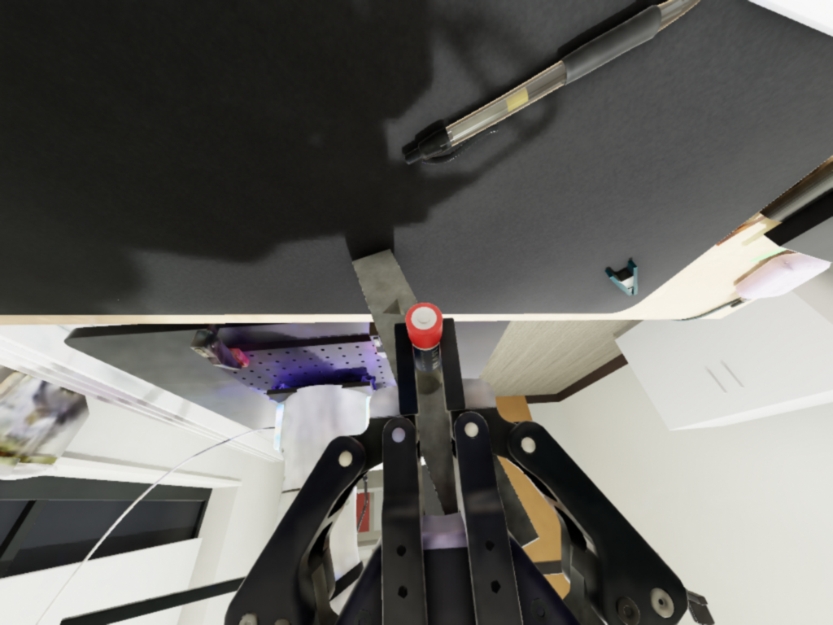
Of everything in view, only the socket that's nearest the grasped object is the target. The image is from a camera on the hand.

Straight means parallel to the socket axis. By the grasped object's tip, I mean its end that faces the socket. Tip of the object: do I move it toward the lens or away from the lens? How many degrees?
Toward the lens, 6°
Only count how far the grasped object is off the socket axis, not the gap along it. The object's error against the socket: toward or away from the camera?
Away
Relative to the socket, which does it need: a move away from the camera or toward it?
toward
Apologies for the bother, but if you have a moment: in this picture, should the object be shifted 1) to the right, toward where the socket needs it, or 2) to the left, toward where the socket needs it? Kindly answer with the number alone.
2
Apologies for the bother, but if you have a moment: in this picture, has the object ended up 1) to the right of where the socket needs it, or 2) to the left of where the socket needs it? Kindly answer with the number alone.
1
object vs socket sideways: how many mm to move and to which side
2.2 mm, left
